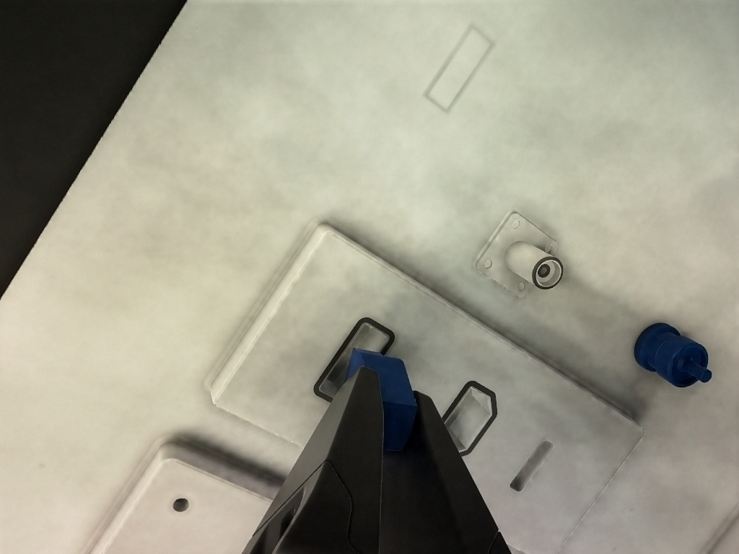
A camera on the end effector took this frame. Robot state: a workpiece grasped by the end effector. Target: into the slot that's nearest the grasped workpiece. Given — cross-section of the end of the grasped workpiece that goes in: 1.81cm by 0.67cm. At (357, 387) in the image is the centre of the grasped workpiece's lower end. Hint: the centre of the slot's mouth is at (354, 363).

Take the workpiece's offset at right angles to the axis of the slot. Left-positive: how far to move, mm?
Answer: -2.1 mm
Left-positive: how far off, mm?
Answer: 2.1 mm
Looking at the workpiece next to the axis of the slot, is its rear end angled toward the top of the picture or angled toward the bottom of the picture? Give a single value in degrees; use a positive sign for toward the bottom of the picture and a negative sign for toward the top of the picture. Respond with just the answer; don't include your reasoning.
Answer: -9
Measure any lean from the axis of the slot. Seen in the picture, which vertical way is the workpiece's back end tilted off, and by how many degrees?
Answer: Up, 9°
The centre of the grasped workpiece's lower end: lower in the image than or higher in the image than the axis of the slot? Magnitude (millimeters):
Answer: 1.5 mm lower
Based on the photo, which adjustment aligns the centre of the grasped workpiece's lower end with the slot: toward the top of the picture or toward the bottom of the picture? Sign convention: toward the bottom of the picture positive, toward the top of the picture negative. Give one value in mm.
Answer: -1.5
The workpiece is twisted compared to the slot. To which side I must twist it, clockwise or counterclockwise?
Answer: Clockwise
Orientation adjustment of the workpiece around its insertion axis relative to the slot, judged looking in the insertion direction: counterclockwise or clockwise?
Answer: clockwise
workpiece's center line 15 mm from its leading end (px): (375, 408)
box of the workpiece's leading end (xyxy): [334, 347, 380, 426]
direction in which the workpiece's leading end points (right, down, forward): [-0.27, -0.15, 0.95]
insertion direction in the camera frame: [-0.29, -0.30, 0.91]
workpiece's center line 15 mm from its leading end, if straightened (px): (376, 418)
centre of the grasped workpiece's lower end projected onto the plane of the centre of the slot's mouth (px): (346, 369)
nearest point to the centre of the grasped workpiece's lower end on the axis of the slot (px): (366, 380)
